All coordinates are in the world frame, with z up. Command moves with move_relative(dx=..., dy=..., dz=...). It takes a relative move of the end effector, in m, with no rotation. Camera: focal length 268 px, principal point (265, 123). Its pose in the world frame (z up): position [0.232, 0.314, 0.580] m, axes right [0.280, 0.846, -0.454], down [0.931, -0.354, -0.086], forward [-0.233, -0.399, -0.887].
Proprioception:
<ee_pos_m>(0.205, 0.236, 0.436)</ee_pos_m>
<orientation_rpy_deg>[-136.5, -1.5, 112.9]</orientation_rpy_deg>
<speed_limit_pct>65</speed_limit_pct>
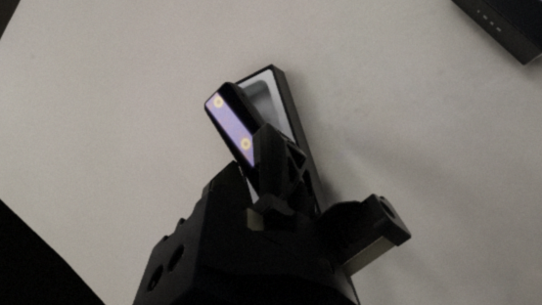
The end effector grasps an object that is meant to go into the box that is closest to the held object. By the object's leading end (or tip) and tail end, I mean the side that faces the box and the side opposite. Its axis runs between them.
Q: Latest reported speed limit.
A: 65%

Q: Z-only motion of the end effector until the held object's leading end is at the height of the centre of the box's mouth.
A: move_relative(dx=0.000, dy=0.000, dz=-0.005)
